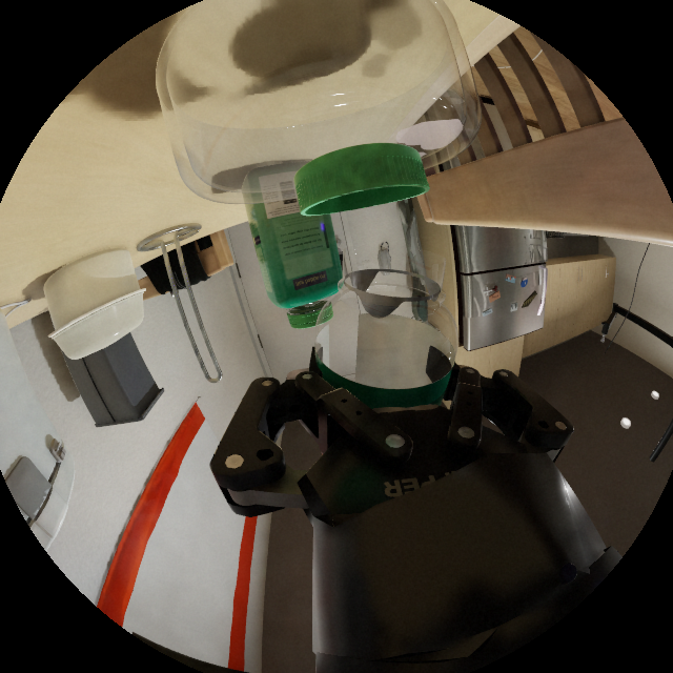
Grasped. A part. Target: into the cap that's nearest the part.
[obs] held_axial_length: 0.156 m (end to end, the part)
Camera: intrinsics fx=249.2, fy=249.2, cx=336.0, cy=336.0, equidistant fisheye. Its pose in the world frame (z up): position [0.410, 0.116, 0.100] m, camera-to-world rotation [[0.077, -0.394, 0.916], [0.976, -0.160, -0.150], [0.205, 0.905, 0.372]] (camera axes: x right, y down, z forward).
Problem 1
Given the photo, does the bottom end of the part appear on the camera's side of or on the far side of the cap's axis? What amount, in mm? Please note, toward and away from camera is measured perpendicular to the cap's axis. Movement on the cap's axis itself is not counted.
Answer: Unclear from this view: probably between 0.0 mm and 15.0 mm to the far side. I'd look again from closer, or from another side.

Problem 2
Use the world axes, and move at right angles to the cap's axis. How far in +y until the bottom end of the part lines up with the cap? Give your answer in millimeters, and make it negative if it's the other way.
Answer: -9.7

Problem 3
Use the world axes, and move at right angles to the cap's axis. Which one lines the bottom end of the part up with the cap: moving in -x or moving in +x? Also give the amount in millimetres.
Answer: Can't tell exactly from this view: probably between 14.0 mm -x and 0.0 mm. A closer look or another angle would help.

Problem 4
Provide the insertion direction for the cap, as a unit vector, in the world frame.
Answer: [0.00, 0.00, -1.00]

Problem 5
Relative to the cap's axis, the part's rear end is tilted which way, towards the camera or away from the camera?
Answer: Away

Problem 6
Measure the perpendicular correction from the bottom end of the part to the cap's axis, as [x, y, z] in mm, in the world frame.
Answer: [-5.0, -9.7, 0.0]

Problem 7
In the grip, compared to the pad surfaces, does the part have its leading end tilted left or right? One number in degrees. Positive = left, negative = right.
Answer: 0

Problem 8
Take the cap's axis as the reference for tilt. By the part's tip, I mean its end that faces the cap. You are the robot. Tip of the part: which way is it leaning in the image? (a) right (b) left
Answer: a

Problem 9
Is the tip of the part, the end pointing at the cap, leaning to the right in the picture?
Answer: Yes

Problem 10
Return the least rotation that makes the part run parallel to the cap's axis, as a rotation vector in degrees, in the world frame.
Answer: [-13, -6, 0]

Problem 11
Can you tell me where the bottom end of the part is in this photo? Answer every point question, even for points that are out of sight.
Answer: [394, 252]

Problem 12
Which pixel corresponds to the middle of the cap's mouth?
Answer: [364, 199]

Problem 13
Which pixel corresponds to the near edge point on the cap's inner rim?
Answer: [359, 190]

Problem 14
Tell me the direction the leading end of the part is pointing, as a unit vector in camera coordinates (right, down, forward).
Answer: [0.00, -0.87, -0.49]

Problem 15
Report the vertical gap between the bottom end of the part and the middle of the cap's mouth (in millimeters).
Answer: 27.1

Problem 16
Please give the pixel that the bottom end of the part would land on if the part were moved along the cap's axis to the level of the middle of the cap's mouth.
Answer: [384, 198]
